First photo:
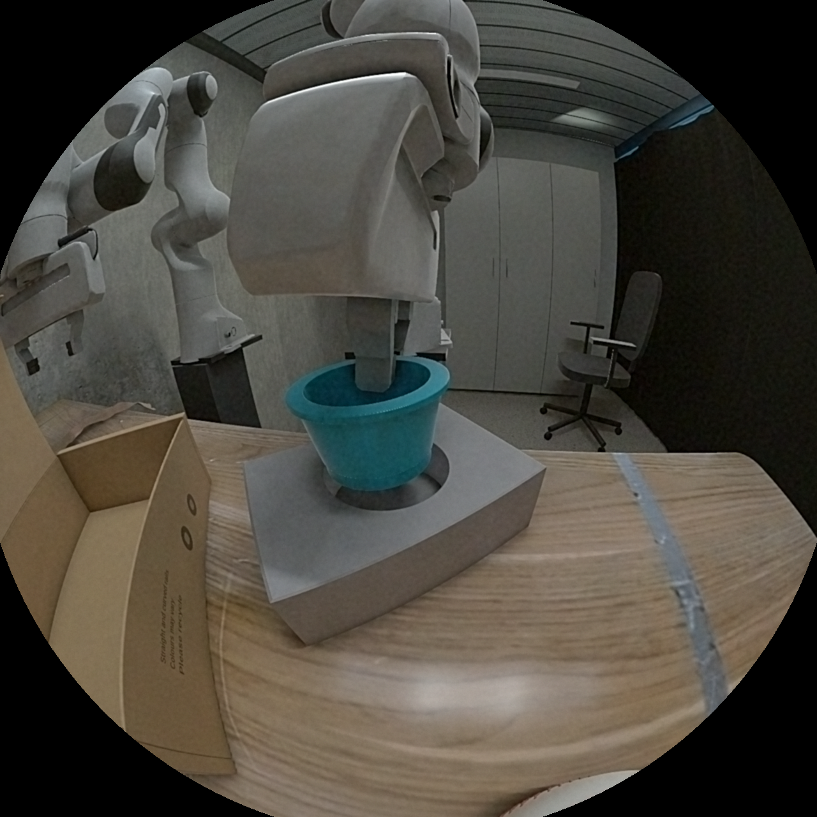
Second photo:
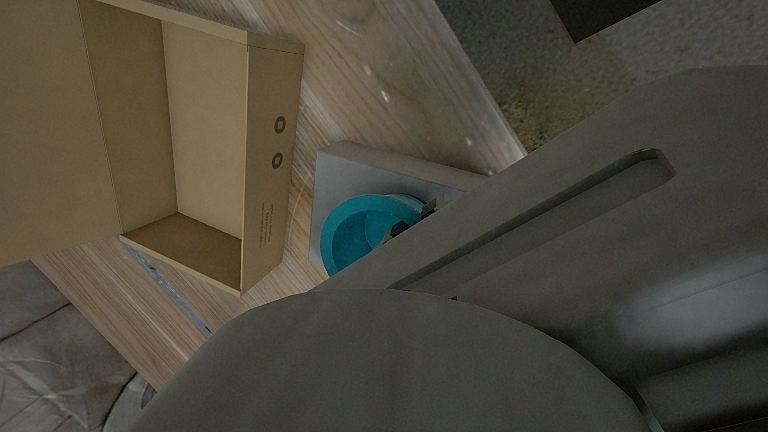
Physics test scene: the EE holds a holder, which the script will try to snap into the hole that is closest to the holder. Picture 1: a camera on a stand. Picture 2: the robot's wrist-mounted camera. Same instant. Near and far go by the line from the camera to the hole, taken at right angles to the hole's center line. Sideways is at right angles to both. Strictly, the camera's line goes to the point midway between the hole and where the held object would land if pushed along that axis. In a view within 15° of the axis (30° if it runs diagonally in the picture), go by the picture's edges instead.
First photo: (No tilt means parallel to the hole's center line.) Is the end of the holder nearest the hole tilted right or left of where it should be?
right
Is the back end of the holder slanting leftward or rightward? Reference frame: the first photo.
It slants leftward.
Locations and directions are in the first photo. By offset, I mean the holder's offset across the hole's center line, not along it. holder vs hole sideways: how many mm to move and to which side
3.3 mm, right
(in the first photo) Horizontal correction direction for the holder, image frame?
right
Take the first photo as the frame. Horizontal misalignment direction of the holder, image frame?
left
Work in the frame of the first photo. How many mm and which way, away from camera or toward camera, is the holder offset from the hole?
4.2 mm away from the camera.
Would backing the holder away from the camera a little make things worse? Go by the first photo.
Yes
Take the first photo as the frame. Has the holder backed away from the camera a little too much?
Yes
